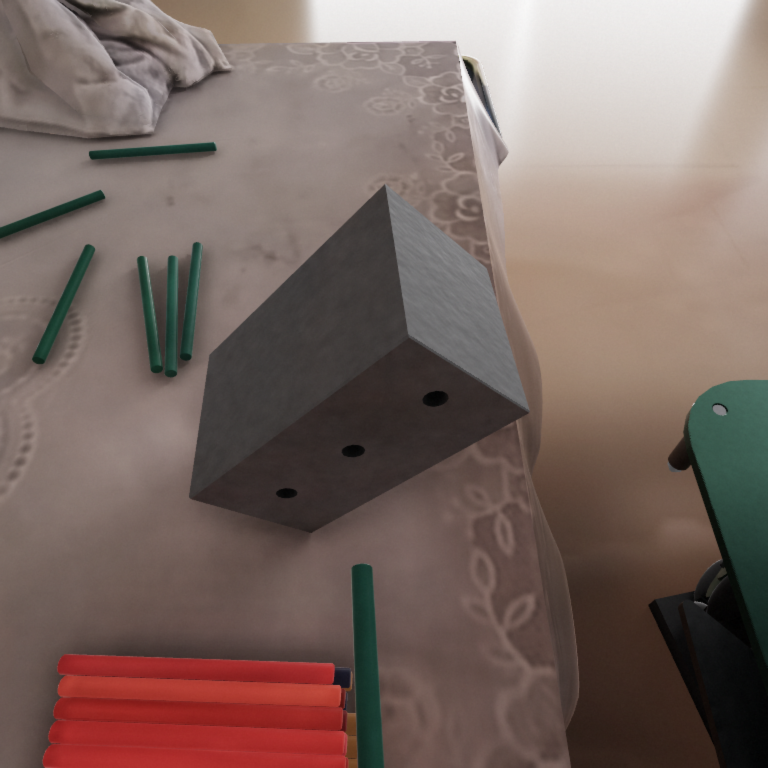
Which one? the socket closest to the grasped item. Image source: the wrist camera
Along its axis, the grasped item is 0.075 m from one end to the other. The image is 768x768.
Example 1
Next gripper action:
It's lined up and straight, so push it straight in.
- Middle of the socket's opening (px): [353, 451]
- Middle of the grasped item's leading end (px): [361, 567]
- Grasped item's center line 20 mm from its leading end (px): [365, 660]
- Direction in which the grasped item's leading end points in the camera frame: [-0.07, -0.77, 0.64]
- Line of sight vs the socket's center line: 59°
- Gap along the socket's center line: 31.2 mm
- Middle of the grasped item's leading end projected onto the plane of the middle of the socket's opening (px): [354, 451]
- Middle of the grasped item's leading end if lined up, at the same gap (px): [360, 566]
